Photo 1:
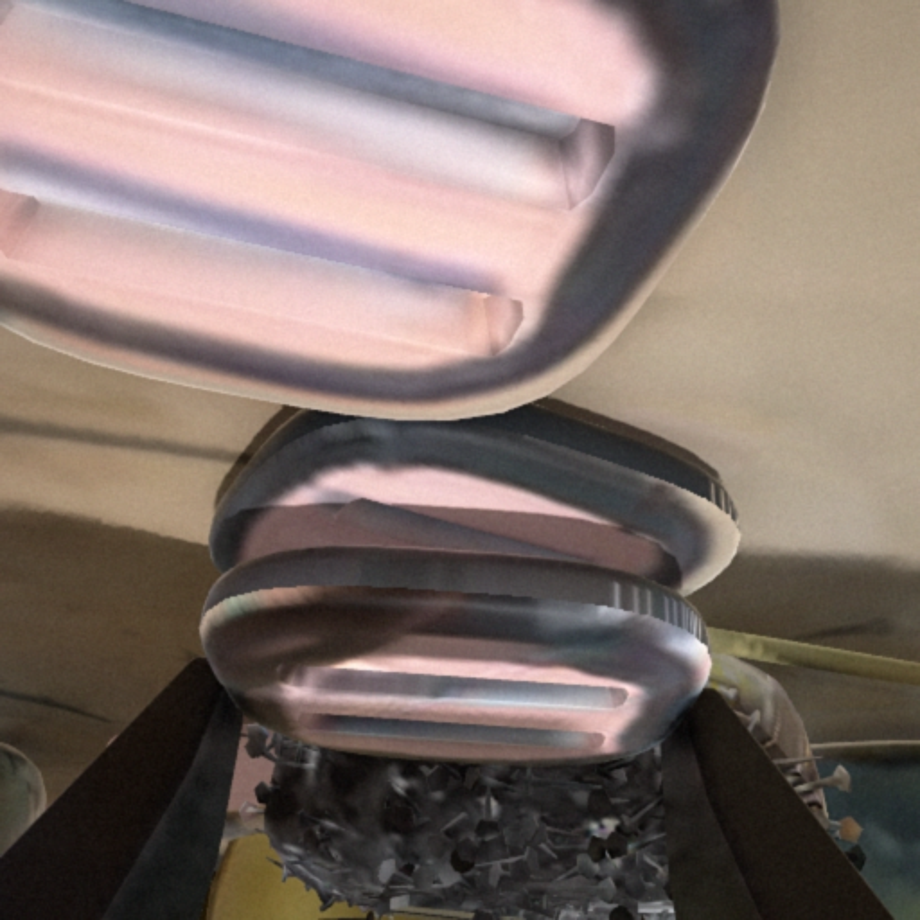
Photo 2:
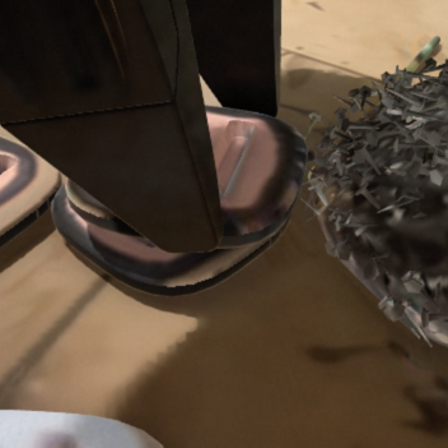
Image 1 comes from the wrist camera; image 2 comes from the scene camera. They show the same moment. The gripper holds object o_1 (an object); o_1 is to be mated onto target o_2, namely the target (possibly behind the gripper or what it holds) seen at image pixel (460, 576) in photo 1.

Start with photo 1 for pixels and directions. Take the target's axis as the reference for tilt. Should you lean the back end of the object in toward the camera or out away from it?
away
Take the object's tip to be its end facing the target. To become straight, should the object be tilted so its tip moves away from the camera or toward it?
It should be tilted so its tip moves toward the camera.
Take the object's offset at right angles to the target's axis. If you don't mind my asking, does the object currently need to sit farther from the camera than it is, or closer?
closer
